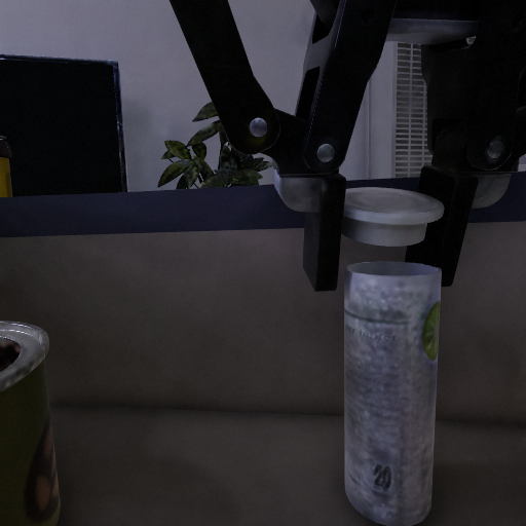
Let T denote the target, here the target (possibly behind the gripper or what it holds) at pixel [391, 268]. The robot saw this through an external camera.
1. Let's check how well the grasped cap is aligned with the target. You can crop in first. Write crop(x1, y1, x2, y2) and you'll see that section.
crop(300, 160, 490, 350)
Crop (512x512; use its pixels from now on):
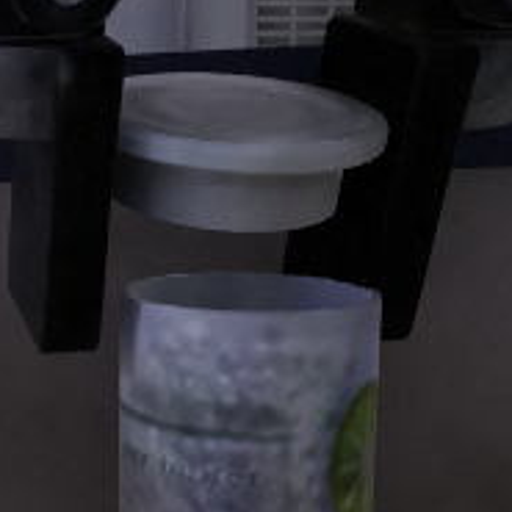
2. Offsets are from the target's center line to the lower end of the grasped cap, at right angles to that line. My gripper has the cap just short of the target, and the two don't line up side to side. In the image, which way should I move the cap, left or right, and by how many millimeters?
Right, 3.5 mm
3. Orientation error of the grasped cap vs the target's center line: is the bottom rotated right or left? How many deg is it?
Left, 6.8 deg
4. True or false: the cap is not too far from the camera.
False
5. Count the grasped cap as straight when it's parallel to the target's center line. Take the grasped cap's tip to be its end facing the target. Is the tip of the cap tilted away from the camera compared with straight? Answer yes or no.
yes
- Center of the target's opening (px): (245, 290)
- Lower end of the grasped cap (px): (216, 191)
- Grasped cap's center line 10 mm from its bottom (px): (228, 111)
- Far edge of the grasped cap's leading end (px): (222, 159)
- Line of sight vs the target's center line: 80.7 deg
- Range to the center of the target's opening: 12.8 cm
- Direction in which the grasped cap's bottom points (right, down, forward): [-0.01, 0.91, 0.41]
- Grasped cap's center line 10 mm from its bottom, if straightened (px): (218, 108)
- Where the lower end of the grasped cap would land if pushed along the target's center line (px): (215, 285)
